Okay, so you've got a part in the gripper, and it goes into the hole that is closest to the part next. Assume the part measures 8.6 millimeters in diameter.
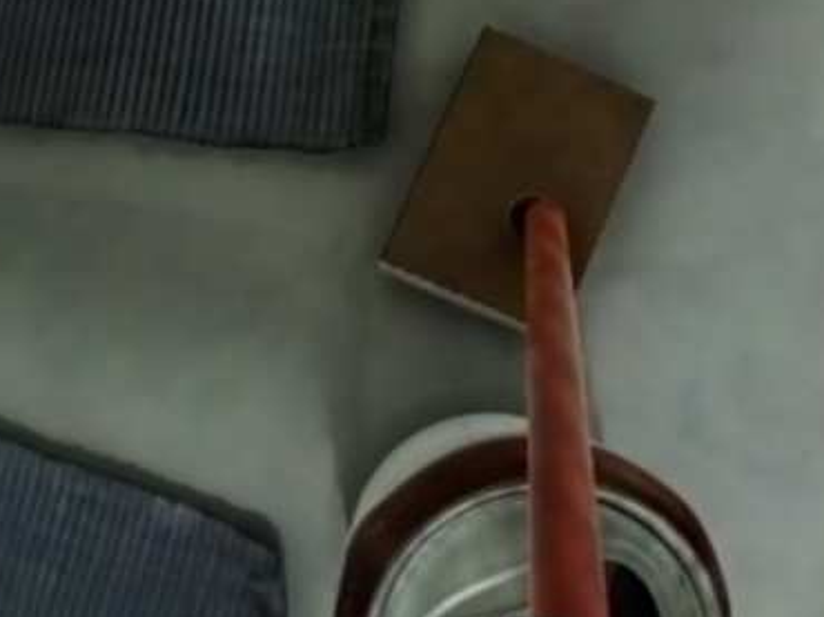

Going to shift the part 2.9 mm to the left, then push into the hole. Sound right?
No. Tilt the part's back end 6.0 degrees to the right and 24.1 degrees toward the top of the picture, pivoting on its leading end. Then make that move, and push it straight in.
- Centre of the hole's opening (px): [531, 217]
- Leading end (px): [545, 218]
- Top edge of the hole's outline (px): [531, 195]
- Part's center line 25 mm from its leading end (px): [547, 253]
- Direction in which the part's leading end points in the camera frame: [-0.01, -0.39, 0.92]
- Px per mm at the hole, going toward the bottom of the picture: 4.4
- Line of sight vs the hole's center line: 10.2 degrees
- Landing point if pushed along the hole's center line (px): [544, 219]
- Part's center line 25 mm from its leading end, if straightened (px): [561, 202]
